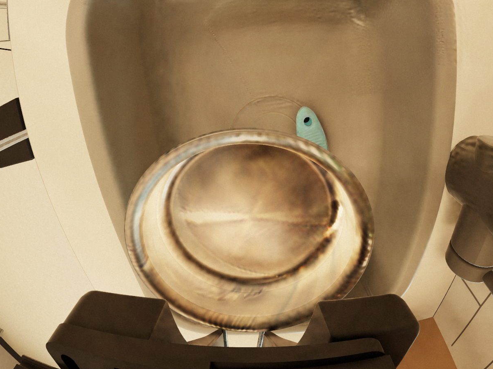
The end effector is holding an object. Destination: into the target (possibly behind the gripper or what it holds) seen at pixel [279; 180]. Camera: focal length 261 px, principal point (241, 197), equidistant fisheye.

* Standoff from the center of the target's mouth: 0.06 cm
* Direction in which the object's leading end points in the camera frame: [0.07, -0.46, 0.89]
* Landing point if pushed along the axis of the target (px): (249, 217)

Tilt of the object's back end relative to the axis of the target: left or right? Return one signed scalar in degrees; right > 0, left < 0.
-1

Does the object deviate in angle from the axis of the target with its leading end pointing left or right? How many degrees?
1 degree right
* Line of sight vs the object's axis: 32 degrees

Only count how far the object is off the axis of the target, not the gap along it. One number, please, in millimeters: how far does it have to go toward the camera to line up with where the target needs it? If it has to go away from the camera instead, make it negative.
+18.8 mm
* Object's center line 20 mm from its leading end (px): (247, 244)
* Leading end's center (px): (249, 218)
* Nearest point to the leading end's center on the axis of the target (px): (279, 181)
